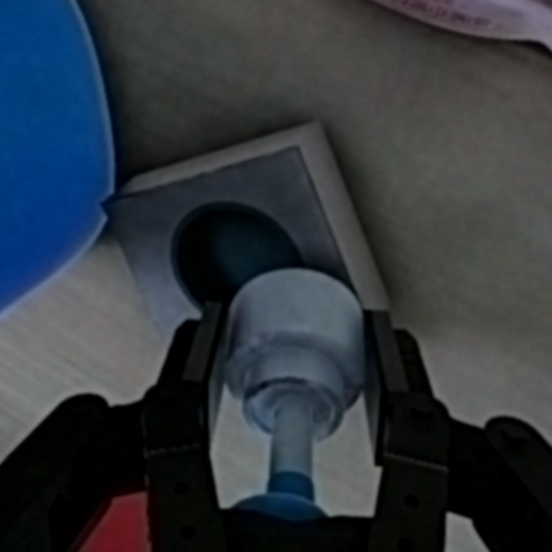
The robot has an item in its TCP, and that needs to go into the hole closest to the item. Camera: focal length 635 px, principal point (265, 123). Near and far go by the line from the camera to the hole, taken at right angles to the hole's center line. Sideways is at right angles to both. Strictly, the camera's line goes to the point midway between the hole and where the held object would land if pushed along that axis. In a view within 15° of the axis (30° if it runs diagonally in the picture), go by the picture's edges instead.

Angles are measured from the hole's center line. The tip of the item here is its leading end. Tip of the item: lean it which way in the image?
Right
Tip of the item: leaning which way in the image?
Left
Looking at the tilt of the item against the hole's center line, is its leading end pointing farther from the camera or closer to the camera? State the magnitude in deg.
1 degree closer
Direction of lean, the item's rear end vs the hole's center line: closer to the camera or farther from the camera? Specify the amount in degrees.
1 degree farther
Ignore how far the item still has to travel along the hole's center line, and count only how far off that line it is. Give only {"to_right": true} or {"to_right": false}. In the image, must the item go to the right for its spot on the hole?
{"to_right": false}
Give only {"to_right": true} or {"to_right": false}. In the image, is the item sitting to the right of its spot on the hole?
{"to_right": true}
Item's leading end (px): (295, 320)
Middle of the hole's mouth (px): (235, 268)
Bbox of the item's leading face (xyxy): [230, 268, 362, 368]
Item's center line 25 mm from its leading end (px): (294, 389)
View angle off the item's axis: 44 degrees
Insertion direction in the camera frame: [0.33, -0.29, 0.90]
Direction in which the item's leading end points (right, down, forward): [0.06, -0.46, 0.89]
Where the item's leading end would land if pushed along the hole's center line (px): (301, 308)
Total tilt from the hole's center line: 18 degrees
